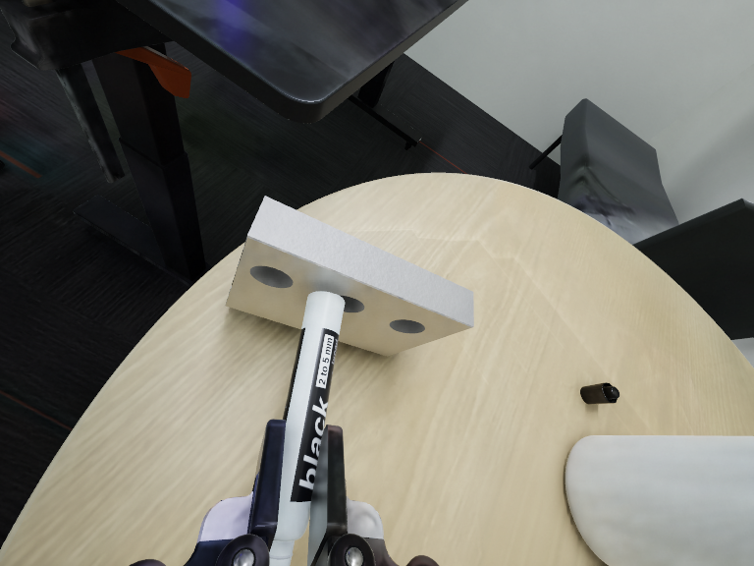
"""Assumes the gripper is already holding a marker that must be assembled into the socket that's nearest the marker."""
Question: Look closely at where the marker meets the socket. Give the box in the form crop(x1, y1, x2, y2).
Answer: crop(180, 140, 450, 410)
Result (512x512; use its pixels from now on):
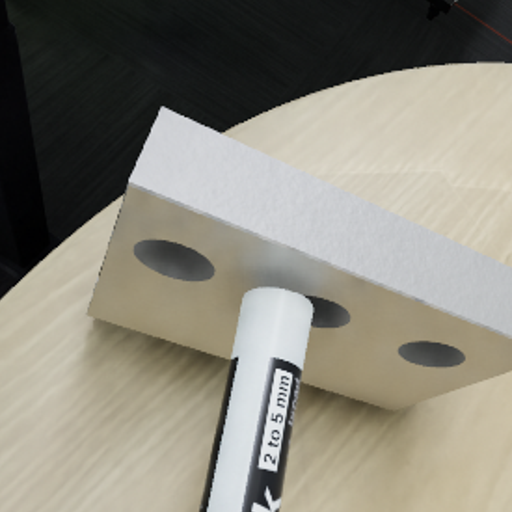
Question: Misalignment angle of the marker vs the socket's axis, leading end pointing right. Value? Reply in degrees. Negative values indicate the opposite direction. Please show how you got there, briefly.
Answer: Leading end at (278, 302)
30 mm back along its center line: (257, 416)
If it were straight, that would be at (250, 415)
The difference has a component of 7.3 px right
At about 4.26 px/mm, that's 7.3 / 4.26 = 1.7 mm
Its rear end leans asin(1.7 / 30) = 3° that way, so its leading end points left
Answer: -3
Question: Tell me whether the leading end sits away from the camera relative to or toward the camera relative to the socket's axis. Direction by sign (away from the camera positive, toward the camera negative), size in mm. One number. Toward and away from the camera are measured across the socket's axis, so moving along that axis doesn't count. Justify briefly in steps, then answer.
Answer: Leading end at (278, 302), socket at (314, 312)
Gap along the axis ≈ 3.7 mm
Pushed straight in, it lands at (281, 290)
Its miss has a component of 14.6 px toward the camera
Scale that way ≈ 1.53 px/mm
Offset = 14.6 / 1.53 = 9.5 mm
Answer: -9.5
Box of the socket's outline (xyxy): [278, 295, 350, 328]
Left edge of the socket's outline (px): (278, 304)
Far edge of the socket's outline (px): (310, 326)
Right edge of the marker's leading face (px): (313, 308)
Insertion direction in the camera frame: [0.15, -0.86, 0.48]
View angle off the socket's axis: 66°
